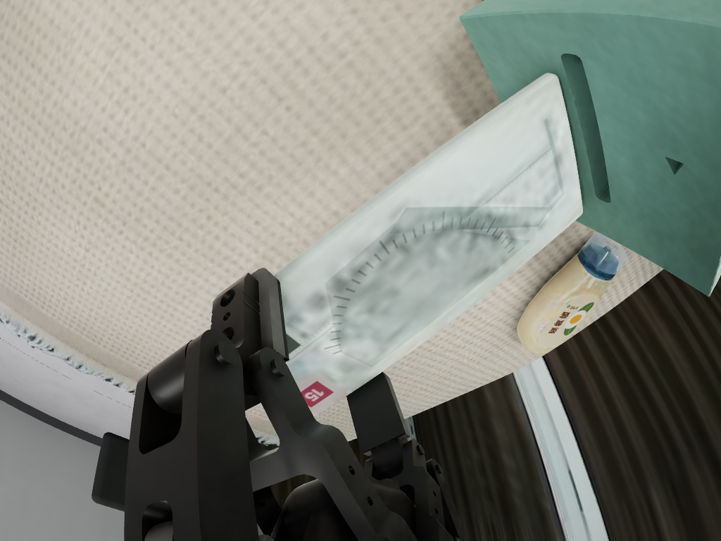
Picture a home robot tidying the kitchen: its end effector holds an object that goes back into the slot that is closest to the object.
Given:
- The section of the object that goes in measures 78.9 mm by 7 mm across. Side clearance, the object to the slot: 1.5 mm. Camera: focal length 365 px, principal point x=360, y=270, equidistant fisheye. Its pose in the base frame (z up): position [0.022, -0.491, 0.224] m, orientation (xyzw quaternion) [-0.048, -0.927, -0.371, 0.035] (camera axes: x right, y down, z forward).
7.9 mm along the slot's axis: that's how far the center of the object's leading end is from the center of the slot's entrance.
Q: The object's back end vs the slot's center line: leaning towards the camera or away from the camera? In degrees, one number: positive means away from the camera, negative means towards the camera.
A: 1
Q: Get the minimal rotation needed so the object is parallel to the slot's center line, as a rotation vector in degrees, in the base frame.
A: [2, -6, 3]
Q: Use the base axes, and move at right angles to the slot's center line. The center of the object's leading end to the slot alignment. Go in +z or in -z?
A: +z
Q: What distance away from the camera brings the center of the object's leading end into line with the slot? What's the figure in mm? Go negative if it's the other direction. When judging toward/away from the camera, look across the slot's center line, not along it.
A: -8.0
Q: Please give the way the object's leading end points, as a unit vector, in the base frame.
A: [-0.86, -0.42, -0.28]
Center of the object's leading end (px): x=571, y=149
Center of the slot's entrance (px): x=591, y=136
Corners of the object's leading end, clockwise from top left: x=547, y=70, x=559, y=73, x=585, y=212, x=576, y=207
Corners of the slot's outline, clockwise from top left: x=559, y=52, x=579, y=54, x=611, y=204, x=595, y=197
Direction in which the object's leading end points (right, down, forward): [0.80, -0.60, -0.06]
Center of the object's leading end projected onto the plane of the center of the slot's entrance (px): x=579, y=139
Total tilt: 7°
